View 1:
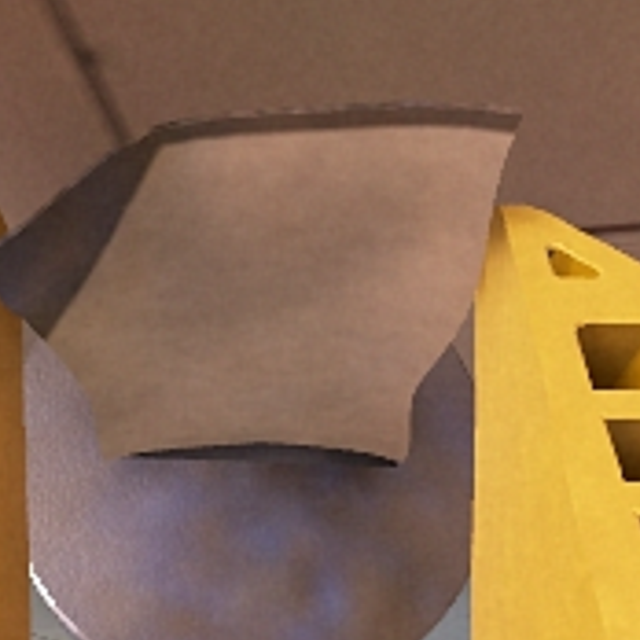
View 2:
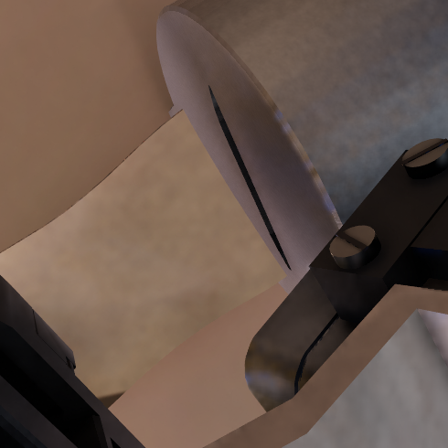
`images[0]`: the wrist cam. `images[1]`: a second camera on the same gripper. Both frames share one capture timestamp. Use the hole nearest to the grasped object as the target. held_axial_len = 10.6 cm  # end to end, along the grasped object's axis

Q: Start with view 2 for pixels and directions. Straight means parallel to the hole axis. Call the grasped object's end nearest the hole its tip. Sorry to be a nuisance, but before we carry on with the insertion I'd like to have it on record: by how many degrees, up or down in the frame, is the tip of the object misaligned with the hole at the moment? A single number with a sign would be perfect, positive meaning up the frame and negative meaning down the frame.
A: +4.9°
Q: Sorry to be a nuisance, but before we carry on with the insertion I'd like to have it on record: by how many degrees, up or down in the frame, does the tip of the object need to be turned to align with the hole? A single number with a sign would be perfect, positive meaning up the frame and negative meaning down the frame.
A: -4.9°
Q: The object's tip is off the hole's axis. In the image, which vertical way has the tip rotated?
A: Up
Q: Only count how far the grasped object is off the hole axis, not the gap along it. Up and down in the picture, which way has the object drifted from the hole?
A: Down
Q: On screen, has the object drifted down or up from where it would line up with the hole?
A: Down
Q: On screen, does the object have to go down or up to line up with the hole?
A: Up
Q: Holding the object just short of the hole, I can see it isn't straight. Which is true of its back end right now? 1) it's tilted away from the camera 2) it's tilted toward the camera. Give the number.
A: 1
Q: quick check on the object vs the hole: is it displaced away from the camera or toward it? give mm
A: toward the camera, 2.0 mm
